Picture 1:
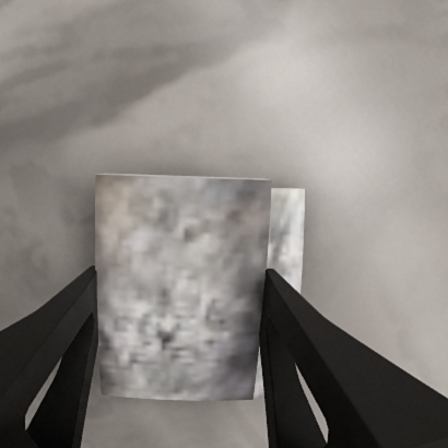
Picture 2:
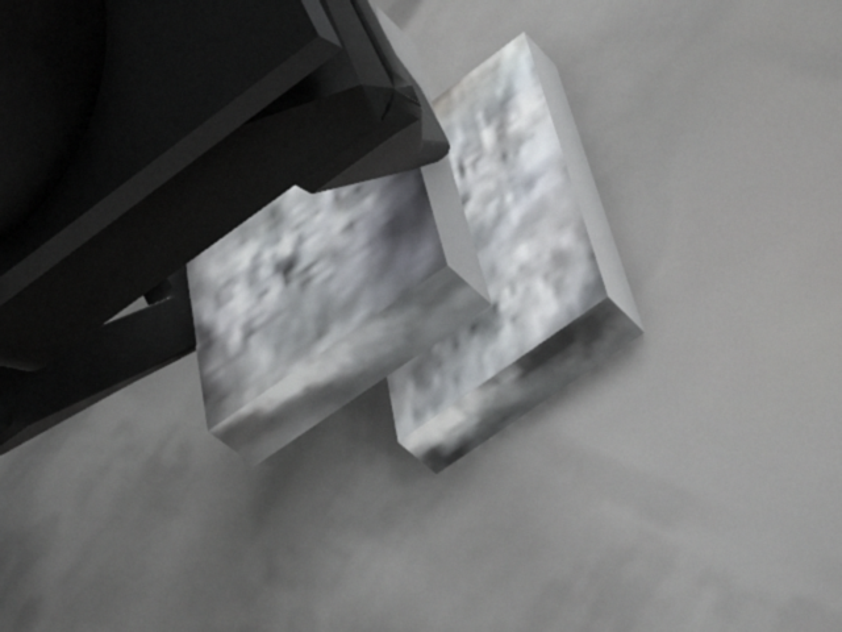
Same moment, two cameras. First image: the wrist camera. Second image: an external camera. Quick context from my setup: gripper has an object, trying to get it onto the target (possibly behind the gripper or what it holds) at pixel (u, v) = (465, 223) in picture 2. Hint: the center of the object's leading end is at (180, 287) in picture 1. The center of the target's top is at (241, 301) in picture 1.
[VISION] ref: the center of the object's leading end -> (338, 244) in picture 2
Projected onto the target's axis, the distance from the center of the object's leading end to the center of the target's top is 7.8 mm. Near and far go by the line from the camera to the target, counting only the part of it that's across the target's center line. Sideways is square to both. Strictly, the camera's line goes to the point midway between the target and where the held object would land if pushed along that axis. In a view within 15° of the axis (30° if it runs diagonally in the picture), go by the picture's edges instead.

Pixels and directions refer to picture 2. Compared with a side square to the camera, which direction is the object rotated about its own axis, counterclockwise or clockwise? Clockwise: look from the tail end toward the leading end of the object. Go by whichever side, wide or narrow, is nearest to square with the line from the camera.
Clockwise

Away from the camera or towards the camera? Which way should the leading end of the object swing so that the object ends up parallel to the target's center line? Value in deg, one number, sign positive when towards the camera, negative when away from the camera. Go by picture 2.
+5

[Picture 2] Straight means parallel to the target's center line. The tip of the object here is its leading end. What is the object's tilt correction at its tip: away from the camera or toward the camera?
The tip needs 5° toward the camera.

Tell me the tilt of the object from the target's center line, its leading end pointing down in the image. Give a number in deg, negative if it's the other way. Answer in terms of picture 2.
-1

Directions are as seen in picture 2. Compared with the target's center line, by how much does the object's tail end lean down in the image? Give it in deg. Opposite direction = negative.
+1

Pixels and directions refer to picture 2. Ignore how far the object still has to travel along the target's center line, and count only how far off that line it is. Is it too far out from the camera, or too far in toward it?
Too far out from the camera, 14 mm.

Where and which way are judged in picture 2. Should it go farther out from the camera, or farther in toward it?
Farther in toward the camera, 14 mm.

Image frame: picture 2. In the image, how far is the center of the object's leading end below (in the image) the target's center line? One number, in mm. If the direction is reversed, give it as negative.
+18

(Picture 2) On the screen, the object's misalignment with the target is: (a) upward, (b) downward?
(b) downward

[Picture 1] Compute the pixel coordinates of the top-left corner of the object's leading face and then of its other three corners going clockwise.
(104, 173), (263, 178), (247, 380), (107, 376)

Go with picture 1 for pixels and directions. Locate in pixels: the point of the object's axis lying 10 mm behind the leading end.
(179, 298)

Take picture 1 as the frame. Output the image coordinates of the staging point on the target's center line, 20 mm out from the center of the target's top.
(250, 319)

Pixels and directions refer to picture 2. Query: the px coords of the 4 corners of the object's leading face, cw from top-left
(211, 193), (414, 43), (492, 304), (255, 465)

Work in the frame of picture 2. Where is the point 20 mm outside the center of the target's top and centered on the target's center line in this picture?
(392, 153)

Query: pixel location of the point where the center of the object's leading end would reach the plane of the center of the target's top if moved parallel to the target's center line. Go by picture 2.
(366, 269)

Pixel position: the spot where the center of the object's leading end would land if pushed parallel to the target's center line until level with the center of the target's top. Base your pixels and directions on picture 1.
(181, 282)

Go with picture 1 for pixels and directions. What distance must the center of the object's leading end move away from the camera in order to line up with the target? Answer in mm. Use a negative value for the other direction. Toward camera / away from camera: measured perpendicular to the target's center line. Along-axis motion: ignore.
+11

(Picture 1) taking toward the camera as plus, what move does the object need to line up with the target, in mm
-11 mm

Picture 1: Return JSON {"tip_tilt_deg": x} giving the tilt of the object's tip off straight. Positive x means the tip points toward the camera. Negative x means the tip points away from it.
{"tip_tilt_deg": 5}

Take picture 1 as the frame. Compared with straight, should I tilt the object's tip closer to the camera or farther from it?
Farther from the camera.
